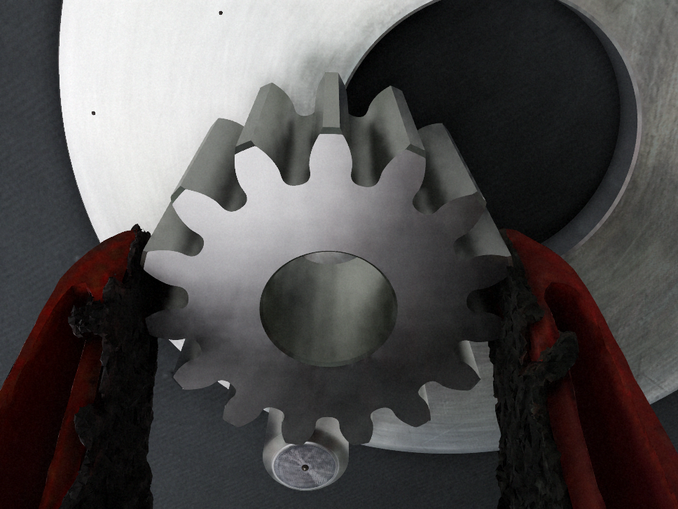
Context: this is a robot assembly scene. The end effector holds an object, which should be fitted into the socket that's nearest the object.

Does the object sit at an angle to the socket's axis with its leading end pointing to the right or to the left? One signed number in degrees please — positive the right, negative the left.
-0.7
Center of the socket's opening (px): [484, 154]
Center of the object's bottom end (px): [329, 218]
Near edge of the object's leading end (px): [283, 77]
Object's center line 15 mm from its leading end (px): [329, 267]
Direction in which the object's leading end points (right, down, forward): [-0.03, -0.49, 0.87]
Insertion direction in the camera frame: [-0.02, -0.49, 0.87]
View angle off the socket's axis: 22.8 deg
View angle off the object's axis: 24.8 deg
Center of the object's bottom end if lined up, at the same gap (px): [504, 189]
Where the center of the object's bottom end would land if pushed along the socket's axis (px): [331, 180]
